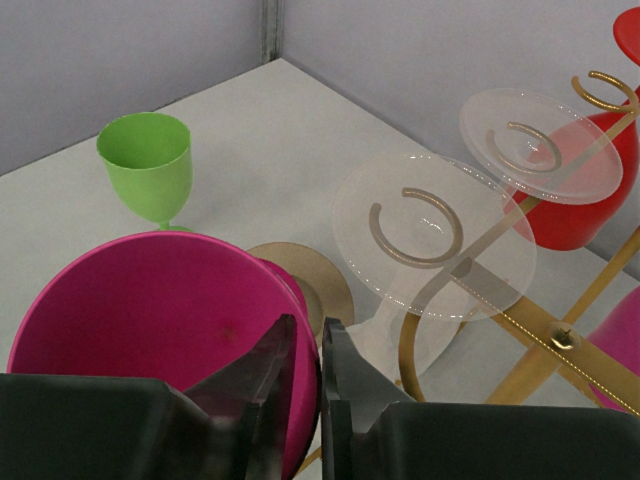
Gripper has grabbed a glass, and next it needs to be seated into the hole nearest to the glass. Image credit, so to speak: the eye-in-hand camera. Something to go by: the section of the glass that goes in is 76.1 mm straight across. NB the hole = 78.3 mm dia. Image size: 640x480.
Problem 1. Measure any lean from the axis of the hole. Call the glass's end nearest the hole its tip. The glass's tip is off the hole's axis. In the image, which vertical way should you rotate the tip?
Down
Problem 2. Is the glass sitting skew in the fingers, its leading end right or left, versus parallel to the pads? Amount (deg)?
2° left
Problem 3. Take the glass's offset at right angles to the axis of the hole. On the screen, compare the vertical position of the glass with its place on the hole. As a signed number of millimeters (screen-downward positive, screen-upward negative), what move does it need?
+9 mm
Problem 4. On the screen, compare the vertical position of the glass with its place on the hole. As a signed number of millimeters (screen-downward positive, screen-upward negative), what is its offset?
-9 mm
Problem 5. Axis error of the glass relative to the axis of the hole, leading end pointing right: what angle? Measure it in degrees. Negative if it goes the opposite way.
-1
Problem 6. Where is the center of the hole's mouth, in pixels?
[280, 315]
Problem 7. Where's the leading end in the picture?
[246, 318]
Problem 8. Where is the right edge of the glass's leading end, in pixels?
[307, 318]
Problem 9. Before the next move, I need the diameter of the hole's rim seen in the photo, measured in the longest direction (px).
85
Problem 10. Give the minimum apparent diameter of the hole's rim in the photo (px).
84
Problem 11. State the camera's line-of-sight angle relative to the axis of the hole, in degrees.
6
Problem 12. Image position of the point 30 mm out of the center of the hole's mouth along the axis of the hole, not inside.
[278, 317]
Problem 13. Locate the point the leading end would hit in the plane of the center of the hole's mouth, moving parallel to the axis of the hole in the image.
[269, 305]
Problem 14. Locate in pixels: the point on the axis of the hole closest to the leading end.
[263, 332]
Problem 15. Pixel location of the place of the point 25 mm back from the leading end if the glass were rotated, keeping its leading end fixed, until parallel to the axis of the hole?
[239, 321]
